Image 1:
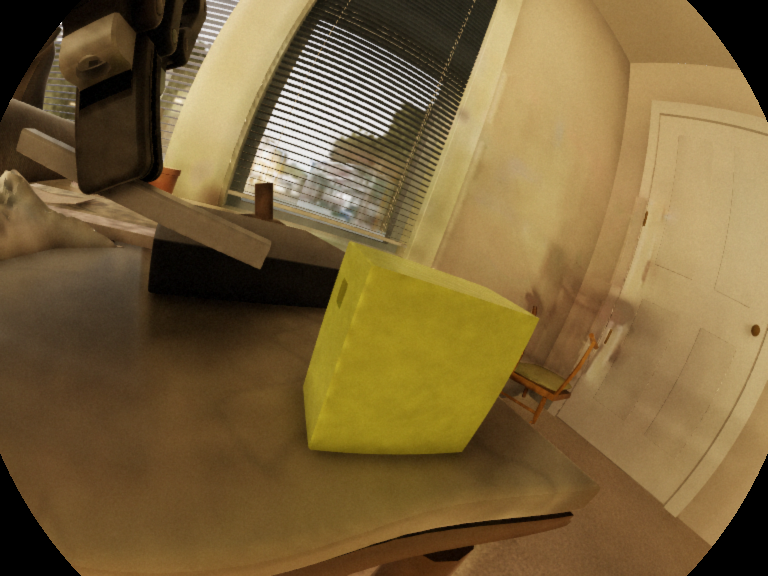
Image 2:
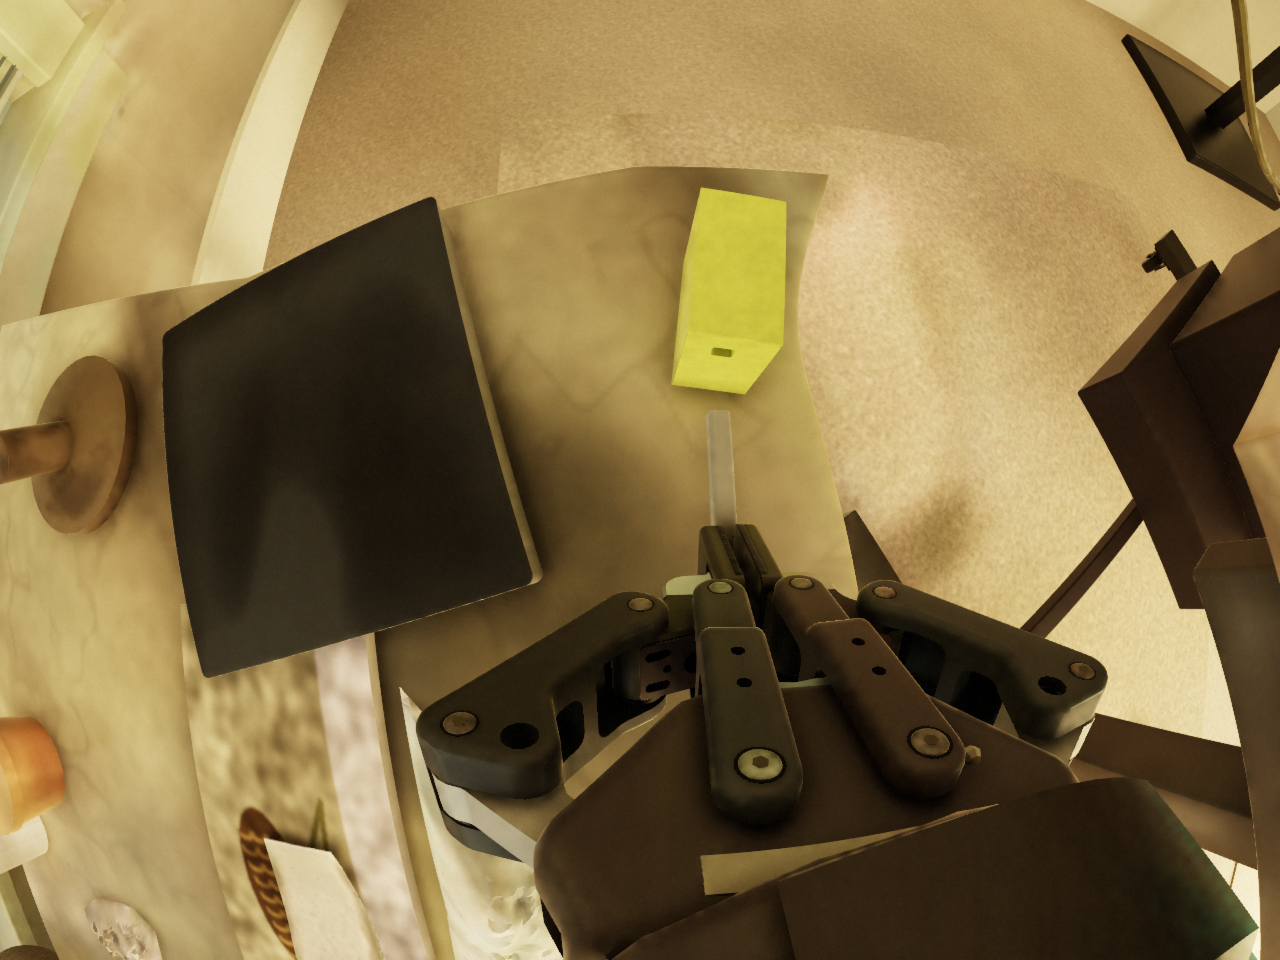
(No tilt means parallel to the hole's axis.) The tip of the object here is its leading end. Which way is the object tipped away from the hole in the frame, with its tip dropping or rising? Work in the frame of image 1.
dropping
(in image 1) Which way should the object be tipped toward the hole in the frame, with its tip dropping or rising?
rising
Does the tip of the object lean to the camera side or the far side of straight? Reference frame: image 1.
It leans to the far side, by 9°.
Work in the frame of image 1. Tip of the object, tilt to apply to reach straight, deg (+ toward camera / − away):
9°
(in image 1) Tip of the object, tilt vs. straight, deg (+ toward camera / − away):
-9°
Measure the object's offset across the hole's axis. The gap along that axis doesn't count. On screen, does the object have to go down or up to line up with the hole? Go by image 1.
Down
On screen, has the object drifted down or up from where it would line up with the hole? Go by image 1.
Up
